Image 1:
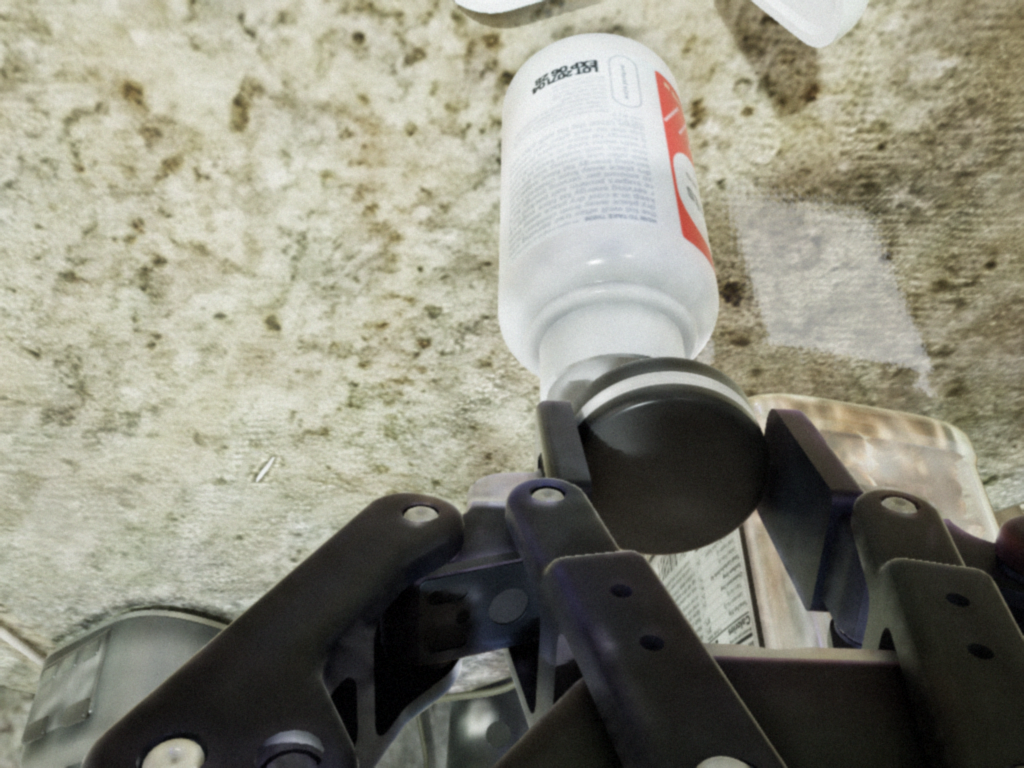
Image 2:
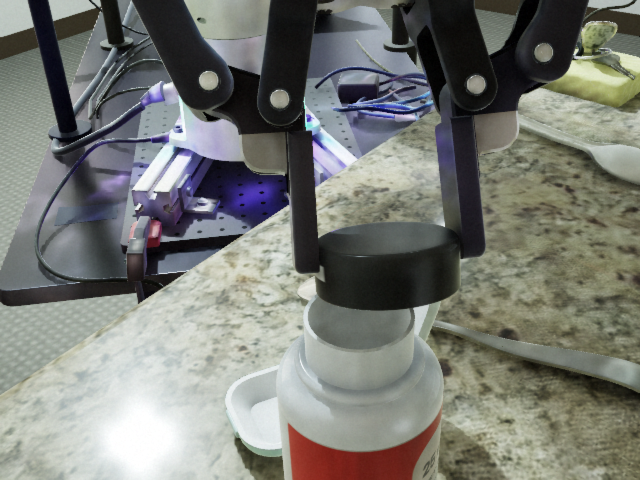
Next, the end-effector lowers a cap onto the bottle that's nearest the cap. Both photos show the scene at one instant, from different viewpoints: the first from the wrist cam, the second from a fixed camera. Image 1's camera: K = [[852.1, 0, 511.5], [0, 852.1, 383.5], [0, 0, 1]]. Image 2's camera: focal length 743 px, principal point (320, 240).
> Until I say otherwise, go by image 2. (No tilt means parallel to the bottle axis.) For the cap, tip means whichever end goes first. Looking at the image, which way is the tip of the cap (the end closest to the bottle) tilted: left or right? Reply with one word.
right

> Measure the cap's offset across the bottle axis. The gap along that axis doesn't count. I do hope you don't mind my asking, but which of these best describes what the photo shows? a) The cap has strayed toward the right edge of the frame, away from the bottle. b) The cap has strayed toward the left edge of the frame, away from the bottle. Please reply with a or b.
a

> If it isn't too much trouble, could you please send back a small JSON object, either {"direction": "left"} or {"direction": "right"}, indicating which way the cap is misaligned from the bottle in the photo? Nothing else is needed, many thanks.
{"direction": "right"}

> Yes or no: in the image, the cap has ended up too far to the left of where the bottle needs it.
No

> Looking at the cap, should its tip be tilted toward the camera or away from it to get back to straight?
away

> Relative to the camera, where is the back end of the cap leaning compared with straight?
Away from the camera

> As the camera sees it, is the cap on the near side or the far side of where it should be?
the far side
